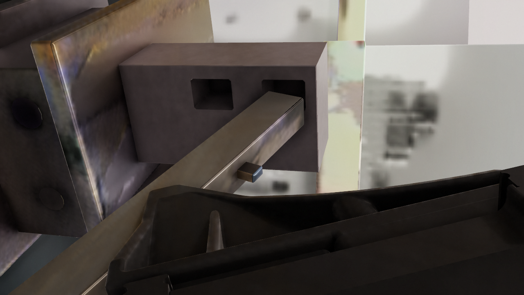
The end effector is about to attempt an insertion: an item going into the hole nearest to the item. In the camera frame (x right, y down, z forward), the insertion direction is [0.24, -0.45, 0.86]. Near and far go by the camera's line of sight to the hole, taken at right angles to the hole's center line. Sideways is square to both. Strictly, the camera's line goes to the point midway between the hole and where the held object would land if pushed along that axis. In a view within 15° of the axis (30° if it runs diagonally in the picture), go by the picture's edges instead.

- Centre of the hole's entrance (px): (283, 95)
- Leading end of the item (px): (286, 107)
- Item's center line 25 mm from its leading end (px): (261, 129)
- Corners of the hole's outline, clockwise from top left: (261, 79), (304, 80), (305, 112), (263, 111)
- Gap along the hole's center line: 3.5 mm
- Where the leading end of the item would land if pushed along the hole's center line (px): (287, 104)
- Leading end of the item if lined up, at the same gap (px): (282, 98)
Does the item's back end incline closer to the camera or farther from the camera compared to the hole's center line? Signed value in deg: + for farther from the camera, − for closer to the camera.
12
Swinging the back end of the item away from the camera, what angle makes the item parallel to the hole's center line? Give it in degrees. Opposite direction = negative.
-12
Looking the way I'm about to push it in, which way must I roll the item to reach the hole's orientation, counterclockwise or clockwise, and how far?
Counterclockwise, 2°.
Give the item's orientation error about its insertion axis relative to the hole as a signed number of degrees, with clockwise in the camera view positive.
2°
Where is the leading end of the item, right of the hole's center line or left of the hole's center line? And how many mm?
4.0 mm right
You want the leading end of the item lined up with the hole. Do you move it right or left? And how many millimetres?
4.0 mm left
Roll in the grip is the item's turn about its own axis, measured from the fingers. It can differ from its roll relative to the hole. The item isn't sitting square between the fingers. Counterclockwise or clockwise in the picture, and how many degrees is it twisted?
Clockwise, 7°
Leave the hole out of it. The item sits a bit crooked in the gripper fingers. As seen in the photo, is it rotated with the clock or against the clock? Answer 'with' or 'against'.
with
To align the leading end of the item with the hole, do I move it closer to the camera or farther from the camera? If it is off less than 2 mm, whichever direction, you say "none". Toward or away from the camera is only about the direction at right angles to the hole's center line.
Closer
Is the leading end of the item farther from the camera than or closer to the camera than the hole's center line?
Farther
